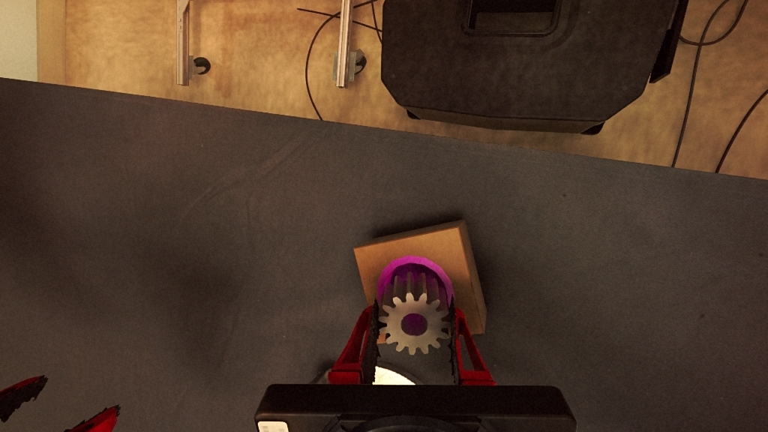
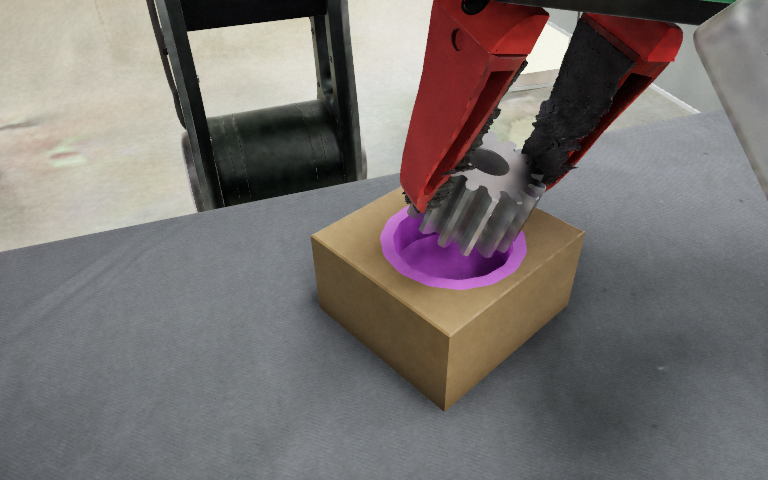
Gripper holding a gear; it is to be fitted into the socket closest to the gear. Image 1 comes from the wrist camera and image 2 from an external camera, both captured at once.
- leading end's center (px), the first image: (414, 301)
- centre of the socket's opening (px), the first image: (414, 294)
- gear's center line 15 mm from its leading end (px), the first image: (414, 314)
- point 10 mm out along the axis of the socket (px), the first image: (410, 300)
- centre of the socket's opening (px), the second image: (452, 239)
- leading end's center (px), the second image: (460, 216)
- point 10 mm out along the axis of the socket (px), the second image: (454, 217)
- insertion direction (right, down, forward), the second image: [0.02, 0.78, 0.63]
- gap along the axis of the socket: 10 mm
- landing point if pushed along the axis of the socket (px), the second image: (458, 237)
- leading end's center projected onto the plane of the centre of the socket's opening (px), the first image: (417, 295)
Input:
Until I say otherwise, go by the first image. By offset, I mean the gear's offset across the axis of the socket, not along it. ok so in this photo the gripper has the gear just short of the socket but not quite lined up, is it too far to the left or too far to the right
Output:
too far to the right
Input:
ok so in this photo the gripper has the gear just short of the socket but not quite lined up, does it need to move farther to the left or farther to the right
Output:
farther to the left
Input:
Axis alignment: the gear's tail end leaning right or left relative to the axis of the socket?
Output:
right
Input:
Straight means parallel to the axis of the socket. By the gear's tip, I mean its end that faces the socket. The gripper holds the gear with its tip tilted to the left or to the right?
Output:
The tip is tilted to the left.
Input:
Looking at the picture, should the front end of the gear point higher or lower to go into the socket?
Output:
lower
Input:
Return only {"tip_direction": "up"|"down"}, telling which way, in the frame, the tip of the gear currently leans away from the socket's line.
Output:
{"tip_direction": "up"}
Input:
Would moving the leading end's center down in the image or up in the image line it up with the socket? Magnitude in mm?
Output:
0 mm
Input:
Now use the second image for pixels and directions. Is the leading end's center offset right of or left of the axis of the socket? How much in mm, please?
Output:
2 mm right
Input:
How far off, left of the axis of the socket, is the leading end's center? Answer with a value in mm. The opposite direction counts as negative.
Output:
-2
